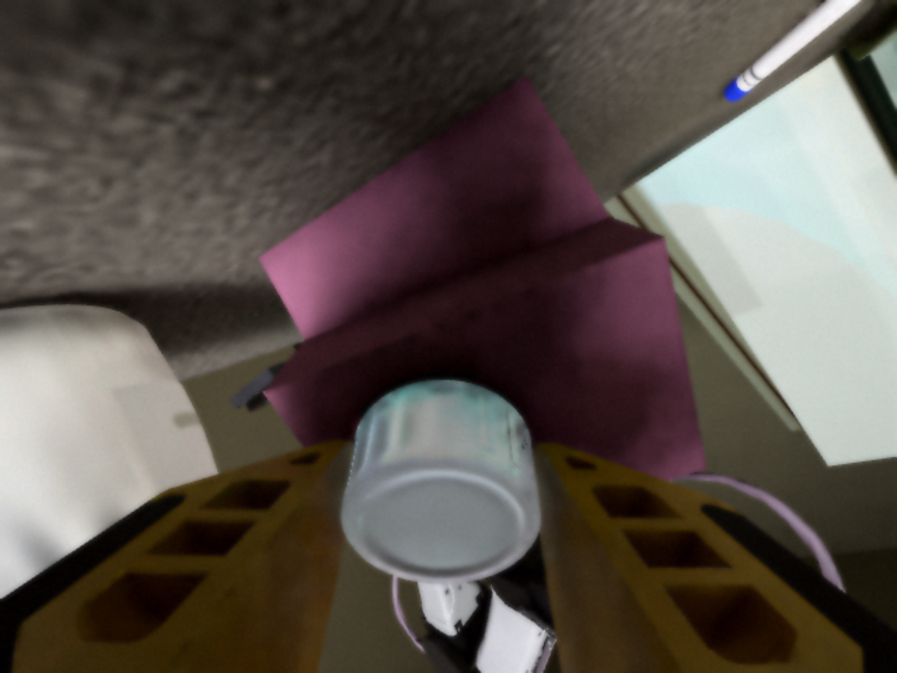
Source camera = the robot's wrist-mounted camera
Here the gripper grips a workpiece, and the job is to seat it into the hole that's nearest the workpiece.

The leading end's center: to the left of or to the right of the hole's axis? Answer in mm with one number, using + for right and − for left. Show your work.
Leading end at (442, 450), hole at (440, 452)
Gap along the axis ≈ 3.0 mm
Pushed straight in, it lands at (443, 442)
Its miss has a component of 2.2 px right
Scale that way ≈ 3.67 px/mm
Offset = 2.2 / 3.67 = 0.6 mm
=> 0.6
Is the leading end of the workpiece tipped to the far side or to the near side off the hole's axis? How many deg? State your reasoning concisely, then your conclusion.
Leading end at (442, 450)
20 mm back along its center line: (441, 518)
If it were straight, that would be at (441, 513)
The difference has a component of 4.6 px to the far side
At about 3.28 px/mm, that's 4.6 / 3.28 = 1.4 mm
Its tail end leans asin(1.4 / 20) = 4° that way, so its leading end points to the near side
=> near side, 4 degrees
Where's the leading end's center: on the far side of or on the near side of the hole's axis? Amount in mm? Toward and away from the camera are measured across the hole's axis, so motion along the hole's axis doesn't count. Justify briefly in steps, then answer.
Leading end at (442, 450), hole at (440, 452)
Gap along the axis ≈ 3.0 mm
Pushed straight in, it lands at (443, 442)
Its miss has a component of 9.6 px to the near side
Scale that way ≈ 2.89 px/mm
Offset = 9.6 / 2.89 = 3.3 mm
=> near side, 3.3 mm
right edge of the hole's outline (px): (531, 454)
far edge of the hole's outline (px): (438, 517)
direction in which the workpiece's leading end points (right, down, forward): [0.01, -0.48, 0.88]
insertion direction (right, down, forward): [0.01, -0.42, 0.91]
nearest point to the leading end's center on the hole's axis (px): (440, 460)
